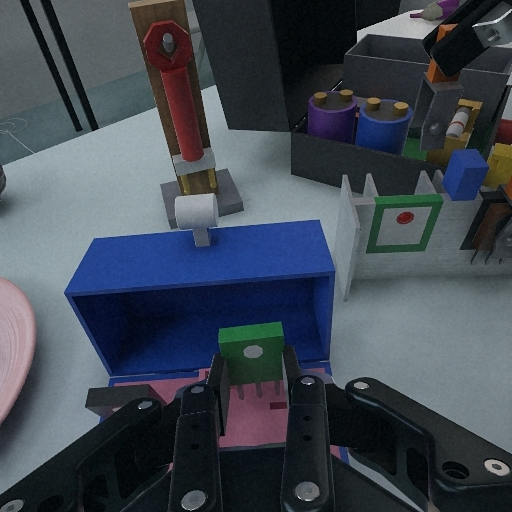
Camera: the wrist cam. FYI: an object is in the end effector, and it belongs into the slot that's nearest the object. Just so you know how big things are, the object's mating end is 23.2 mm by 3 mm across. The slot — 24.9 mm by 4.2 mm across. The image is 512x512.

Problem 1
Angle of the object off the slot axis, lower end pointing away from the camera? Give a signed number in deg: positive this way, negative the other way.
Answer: -10

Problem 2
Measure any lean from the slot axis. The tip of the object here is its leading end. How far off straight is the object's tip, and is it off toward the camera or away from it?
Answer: 10°, toward the camera

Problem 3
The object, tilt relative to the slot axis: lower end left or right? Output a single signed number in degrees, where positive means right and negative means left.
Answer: 1

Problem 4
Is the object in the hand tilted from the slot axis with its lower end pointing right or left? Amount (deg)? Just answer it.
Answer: right, 1 deg
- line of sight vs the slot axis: 21 deg
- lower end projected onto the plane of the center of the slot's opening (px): x=261, y=402
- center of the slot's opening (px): x=291, y=404
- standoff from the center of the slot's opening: 8.0 mm

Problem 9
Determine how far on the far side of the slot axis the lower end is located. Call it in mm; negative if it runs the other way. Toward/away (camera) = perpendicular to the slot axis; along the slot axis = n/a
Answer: 2.3

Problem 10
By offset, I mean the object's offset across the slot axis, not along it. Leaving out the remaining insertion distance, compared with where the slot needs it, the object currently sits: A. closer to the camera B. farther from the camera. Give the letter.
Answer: B
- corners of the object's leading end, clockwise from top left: x=240, y=398, x=279, y=393, x=279, y=396, x=240, y=401

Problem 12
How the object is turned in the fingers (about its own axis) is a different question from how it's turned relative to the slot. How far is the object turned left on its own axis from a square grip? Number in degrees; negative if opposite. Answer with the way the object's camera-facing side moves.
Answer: -2
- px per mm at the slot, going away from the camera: 1.8
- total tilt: 10 deg
